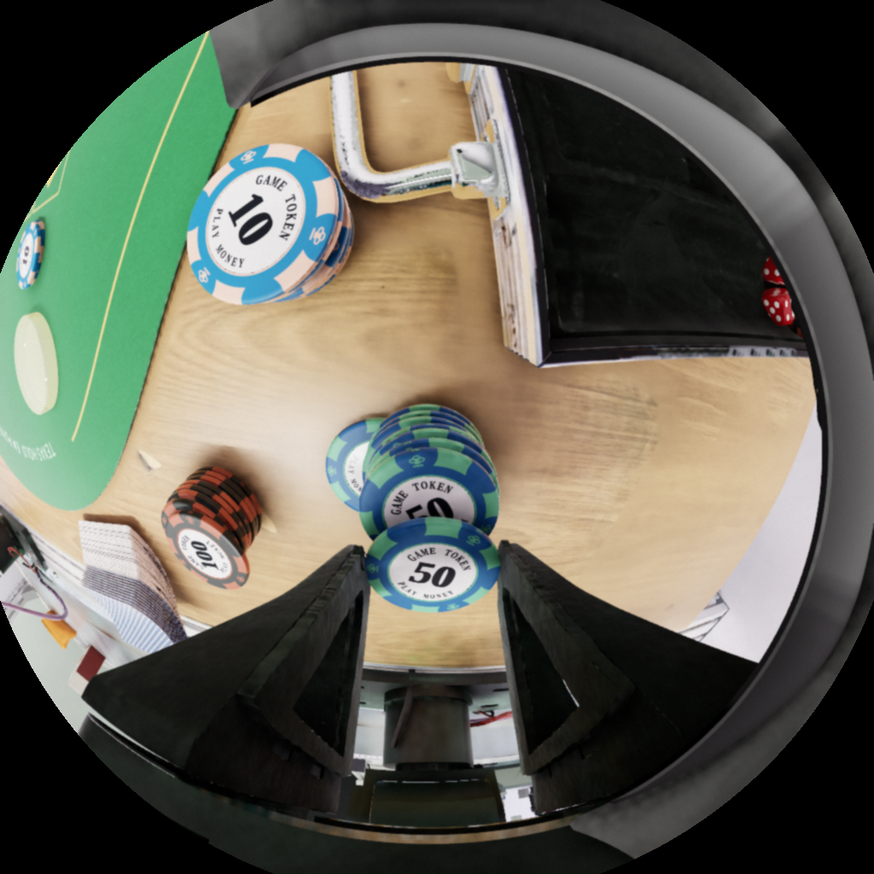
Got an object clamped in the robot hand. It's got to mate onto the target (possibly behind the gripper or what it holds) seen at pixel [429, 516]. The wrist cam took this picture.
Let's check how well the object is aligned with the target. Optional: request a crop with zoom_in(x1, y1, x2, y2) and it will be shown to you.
zoom_in(350, 430, 630, 710)
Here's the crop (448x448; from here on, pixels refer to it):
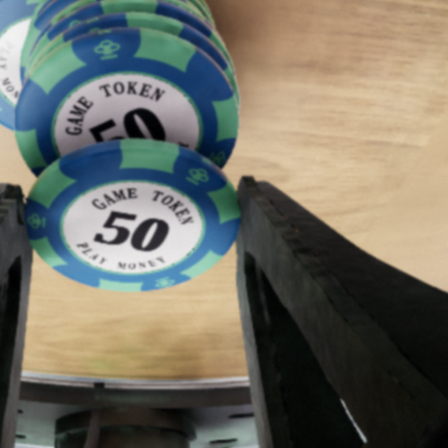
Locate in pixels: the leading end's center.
(132, 219)
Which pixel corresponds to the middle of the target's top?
(126, 137)
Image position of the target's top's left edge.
(13, 138)
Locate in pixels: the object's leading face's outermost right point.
(238, 214)
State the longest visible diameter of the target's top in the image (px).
228
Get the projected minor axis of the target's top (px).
179
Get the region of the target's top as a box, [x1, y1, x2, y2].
[13, 35, 240, 215]
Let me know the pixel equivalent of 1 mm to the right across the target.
5.8
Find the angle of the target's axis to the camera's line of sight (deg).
38
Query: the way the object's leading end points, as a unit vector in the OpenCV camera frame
[-0.03, -0.40, 0.92]
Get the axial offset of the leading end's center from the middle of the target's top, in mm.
4.3
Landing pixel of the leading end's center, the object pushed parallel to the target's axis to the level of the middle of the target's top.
(131, 203)
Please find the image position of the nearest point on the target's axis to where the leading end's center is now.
(127, 153)
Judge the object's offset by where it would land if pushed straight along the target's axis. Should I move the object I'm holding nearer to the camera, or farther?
I should move it nearer.
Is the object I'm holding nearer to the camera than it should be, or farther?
It's farther than it should be.
